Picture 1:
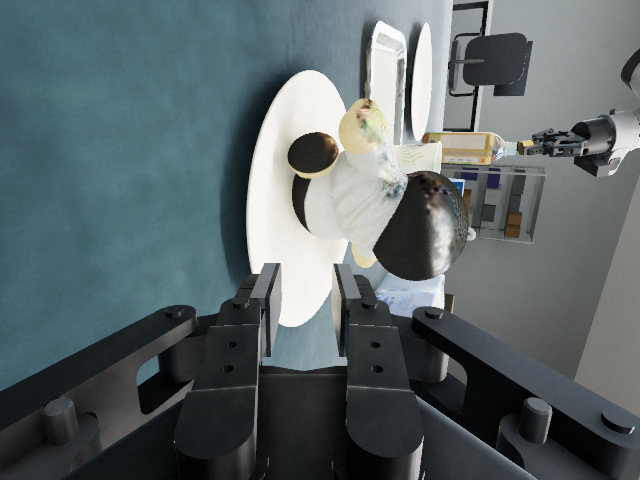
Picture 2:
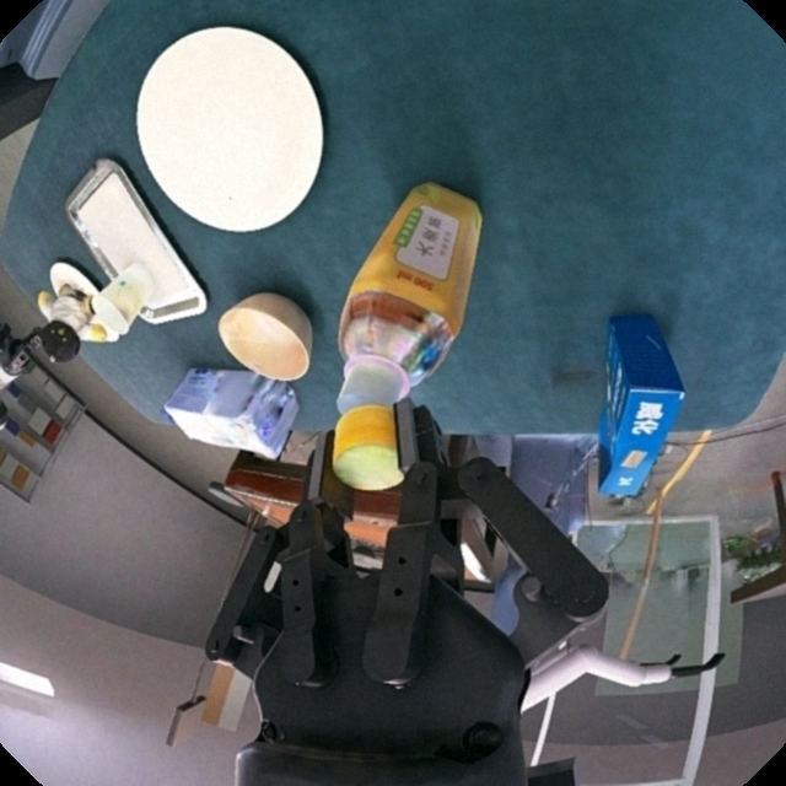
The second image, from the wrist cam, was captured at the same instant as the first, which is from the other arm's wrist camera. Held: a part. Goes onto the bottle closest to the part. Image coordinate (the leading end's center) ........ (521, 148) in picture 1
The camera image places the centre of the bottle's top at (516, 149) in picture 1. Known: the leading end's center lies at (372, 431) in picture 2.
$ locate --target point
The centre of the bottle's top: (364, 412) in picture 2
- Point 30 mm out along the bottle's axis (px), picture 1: (531, 149)
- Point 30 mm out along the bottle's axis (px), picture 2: (343, 469)
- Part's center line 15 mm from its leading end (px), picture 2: (372, 458)
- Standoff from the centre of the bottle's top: 10 mm
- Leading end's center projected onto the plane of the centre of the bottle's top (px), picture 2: (378, 412)
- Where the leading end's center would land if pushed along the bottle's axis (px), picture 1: (515, 148)
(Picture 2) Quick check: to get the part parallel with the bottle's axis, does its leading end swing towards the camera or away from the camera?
Towards
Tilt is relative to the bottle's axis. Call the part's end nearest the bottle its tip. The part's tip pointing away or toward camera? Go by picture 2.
away
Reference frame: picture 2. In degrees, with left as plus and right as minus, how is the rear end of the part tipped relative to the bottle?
-12.6°
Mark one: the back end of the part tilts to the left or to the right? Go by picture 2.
right
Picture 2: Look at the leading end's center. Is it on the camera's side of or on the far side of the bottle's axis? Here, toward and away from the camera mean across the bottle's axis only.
Camera's side
